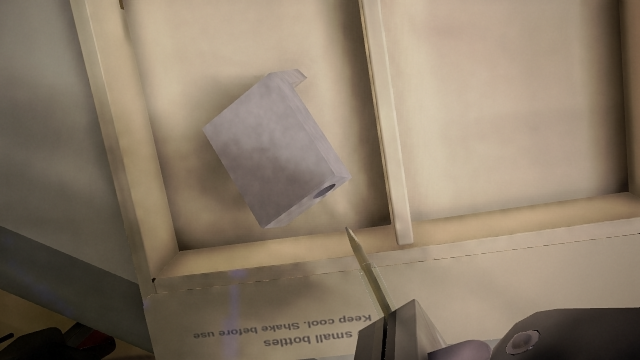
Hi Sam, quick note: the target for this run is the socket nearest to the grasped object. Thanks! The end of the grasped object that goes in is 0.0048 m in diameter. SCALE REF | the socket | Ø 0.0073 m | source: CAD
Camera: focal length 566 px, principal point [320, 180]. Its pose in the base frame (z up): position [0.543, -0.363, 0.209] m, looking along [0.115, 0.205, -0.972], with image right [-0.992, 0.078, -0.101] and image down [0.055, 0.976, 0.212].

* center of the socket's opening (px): [324, 191]
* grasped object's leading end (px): [348, 228]
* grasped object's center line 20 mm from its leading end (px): [377, 290]
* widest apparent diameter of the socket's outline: 27 px
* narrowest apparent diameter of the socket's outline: 5 px
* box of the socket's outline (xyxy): [313, 183, 335, 198]
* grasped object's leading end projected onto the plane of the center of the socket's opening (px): [324, 191]
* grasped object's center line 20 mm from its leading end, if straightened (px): [389, 293]

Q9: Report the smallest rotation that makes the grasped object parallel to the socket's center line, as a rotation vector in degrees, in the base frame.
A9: [-23, -15, 0]

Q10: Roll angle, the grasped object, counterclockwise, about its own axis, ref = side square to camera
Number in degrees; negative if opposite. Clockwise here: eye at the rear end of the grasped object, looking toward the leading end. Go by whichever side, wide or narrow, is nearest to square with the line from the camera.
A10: 18.4

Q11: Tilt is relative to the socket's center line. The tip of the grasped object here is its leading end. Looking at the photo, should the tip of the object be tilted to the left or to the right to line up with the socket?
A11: To the left.

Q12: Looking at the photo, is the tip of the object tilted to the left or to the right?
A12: To the right.

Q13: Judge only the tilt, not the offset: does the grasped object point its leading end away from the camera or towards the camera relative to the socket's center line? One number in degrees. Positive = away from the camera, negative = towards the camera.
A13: 26.9

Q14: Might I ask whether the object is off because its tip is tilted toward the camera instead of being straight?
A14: No

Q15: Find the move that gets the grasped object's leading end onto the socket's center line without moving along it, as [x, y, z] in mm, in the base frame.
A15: [0.0, 0.0, 0.0]

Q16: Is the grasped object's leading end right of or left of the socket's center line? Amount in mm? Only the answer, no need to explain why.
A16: 0 mm
